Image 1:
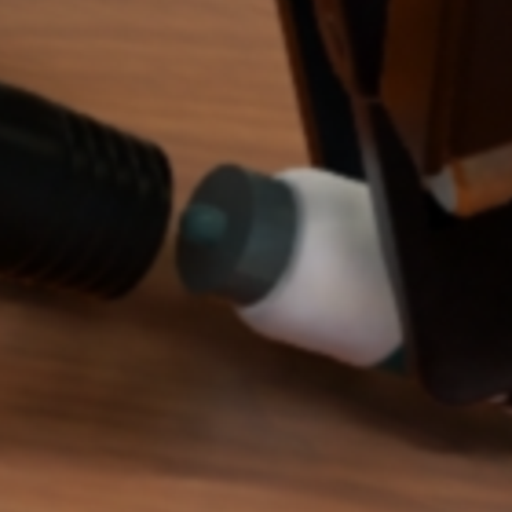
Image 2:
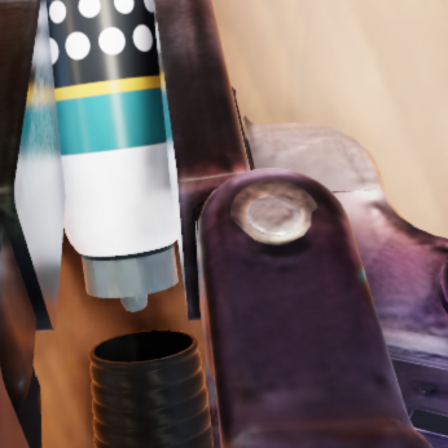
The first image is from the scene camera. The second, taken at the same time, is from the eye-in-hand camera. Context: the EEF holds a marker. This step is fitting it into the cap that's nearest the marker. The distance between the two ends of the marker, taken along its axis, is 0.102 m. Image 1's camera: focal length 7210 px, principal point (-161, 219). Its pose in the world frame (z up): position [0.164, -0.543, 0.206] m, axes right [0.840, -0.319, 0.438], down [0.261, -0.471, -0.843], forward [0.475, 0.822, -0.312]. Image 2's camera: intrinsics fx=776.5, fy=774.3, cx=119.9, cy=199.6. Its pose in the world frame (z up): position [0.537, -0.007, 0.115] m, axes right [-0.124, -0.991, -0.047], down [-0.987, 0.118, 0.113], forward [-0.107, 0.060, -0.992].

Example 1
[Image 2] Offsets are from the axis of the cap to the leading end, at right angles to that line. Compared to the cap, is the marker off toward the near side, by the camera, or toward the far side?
Toward the near side, 1.8 mm.
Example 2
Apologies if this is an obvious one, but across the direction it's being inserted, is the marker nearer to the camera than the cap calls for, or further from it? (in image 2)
nearer
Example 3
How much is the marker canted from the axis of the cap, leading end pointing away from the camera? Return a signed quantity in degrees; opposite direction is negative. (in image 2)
+1
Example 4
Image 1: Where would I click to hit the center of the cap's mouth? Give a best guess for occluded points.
(126, 221)
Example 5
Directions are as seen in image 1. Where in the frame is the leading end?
(181, 218)
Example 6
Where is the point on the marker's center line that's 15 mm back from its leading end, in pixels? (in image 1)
(312, 259)
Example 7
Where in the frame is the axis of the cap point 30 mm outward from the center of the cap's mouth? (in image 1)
(385, 304)
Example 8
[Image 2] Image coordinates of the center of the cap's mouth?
(143, 345)
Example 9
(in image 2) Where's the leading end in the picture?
(136, 311)
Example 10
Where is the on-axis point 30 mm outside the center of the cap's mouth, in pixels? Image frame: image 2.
(116, 134)
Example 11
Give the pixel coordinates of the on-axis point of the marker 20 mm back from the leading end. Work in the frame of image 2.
(117, 168)
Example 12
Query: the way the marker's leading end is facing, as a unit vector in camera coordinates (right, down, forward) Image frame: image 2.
[0.13, 0.99, 0.11]
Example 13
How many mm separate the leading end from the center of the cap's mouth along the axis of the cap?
5.4 mm
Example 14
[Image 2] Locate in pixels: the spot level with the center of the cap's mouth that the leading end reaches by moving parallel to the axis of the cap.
(140, 349)
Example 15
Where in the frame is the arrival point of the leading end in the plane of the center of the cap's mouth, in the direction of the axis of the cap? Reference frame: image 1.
(133, 203)
